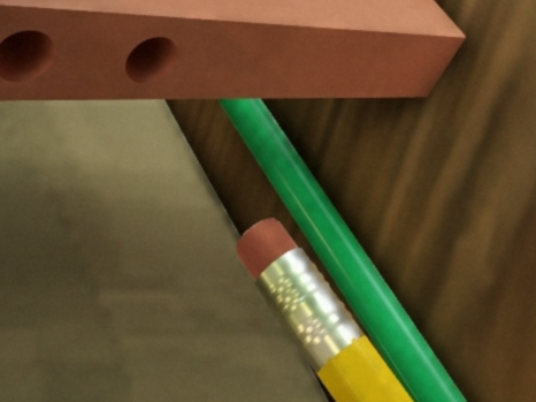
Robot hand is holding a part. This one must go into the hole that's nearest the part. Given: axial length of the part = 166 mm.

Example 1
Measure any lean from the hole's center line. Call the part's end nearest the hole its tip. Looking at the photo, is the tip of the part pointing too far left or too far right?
It's pointing too far left.
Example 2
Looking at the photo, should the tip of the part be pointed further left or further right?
It should be pointed further right.
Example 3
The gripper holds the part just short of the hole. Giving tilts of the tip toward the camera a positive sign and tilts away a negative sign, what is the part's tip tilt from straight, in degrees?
+12.3°
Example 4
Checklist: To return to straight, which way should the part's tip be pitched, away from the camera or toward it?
The tip should be pitched 12.3° away from the camera.
